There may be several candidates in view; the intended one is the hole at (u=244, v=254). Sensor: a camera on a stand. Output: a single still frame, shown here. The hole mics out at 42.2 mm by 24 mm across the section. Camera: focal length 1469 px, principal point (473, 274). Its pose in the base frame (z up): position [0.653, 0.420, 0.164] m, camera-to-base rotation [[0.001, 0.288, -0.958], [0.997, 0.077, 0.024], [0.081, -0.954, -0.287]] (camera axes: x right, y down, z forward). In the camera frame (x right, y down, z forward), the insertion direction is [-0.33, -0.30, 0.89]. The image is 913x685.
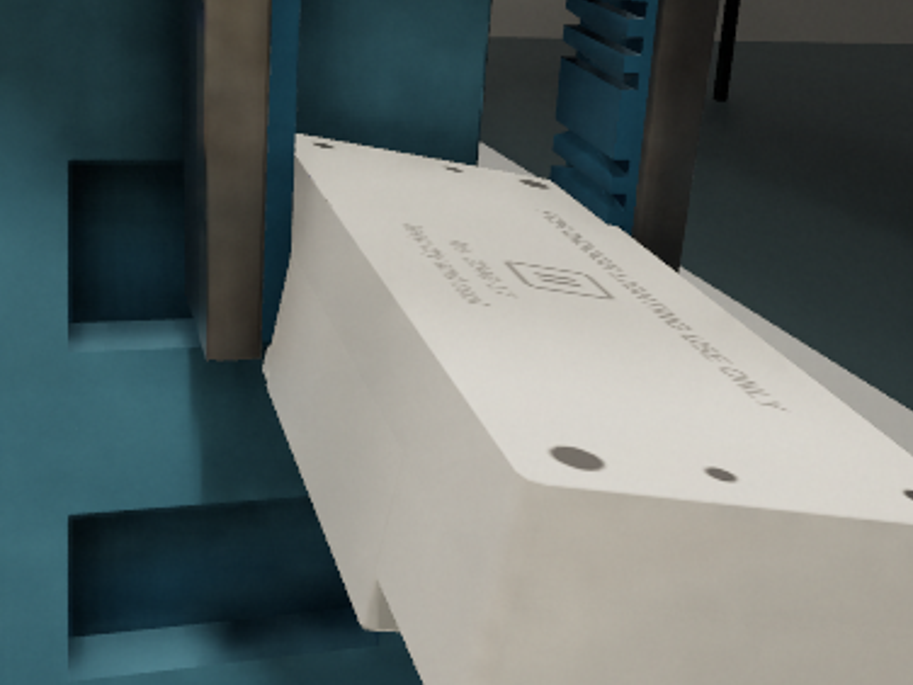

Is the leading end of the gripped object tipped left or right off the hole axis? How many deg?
3° right
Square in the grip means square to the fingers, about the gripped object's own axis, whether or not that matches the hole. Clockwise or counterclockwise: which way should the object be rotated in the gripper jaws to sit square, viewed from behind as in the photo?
Counterclockwise
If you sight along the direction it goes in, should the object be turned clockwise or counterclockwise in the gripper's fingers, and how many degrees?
Counterclockwise, 10 degrees
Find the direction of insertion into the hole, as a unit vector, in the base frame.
[-0.94, -0.33, 0.00]
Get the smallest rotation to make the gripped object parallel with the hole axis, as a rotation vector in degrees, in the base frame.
[0, -1, 3]
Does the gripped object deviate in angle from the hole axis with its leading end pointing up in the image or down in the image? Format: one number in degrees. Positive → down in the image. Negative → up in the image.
-1
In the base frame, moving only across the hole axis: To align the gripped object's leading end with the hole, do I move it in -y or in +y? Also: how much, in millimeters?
18.6 mm -y
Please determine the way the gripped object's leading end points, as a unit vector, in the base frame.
[-0.96, -0.28, 0.02]
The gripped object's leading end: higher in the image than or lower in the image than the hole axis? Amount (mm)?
2.3 mm higher
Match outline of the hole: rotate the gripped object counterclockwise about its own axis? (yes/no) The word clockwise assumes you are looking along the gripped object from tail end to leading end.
yes
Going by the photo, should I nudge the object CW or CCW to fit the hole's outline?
Nudge it 9° CCW.
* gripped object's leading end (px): (406, 229)
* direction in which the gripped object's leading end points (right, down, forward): [-0.28, -0.32, 0.91]
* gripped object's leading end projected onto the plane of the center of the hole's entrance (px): (398, 221)
